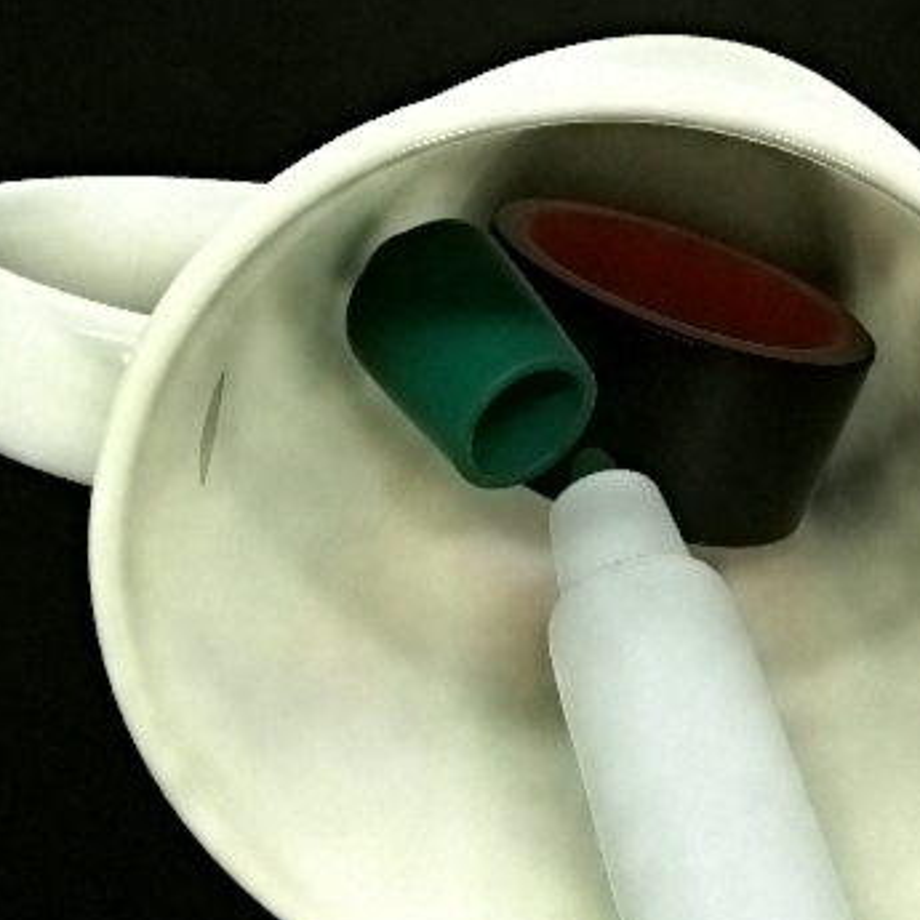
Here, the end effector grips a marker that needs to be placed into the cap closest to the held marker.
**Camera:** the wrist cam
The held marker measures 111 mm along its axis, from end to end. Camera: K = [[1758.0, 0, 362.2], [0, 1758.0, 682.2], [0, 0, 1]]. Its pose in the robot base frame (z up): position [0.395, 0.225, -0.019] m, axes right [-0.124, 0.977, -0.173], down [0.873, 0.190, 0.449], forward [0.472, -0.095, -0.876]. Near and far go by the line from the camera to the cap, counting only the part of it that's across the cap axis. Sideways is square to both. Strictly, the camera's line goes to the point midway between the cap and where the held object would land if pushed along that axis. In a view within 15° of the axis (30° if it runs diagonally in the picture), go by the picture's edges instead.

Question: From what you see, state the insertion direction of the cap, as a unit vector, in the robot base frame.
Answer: [-0.30, -0.61, -0.73]
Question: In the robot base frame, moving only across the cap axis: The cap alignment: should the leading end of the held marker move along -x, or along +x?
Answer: -x
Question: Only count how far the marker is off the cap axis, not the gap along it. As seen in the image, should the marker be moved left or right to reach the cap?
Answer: Left
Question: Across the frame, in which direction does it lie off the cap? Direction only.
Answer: right
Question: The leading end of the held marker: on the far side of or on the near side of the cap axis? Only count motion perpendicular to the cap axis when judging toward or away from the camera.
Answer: far side
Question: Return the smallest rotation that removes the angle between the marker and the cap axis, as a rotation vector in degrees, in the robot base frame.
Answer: [-16, 0, 7]
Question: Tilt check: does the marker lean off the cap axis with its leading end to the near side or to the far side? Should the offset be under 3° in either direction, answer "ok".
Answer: far side
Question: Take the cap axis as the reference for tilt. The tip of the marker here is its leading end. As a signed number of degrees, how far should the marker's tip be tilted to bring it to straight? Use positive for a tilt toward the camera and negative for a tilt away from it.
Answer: +10°
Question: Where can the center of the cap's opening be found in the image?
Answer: [528, 425]
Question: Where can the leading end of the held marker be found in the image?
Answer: [588, 458]
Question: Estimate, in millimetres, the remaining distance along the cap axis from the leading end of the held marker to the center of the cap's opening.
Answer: 3.4 mm
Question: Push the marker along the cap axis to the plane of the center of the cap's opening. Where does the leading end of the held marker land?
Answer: [571, 436]
